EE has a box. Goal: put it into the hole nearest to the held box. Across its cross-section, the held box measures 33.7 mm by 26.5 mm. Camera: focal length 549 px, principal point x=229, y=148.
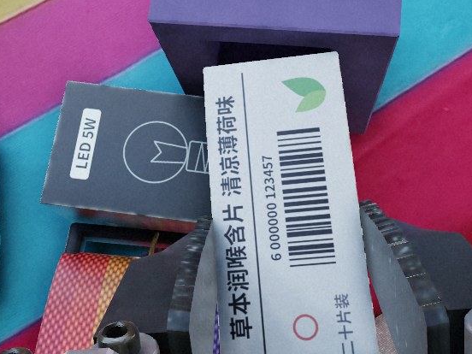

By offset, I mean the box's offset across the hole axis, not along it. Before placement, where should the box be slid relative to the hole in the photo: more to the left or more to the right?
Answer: It should be slid more to the left.
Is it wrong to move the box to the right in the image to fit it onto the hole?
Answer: Yes
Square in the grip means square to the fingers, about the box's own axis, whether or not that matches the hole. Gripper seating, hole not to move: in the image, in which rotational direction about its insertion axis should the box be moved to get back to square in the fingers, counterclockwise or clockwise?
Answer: Clockwise
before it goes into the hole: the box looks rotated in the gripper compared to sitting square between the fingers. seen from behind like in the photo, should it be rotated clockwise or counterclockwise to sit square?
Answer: clockwise
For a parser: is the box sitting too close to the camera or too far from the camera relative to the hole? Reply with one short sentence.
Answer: It is too close to the camera.
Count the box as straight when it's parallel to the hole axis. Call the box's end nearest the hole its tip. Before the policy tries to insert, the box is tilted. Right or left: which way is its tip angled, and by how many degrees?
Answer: Left, 12 degrees
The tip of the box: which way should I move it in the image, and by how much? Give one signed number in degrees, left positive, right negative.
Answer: -12°
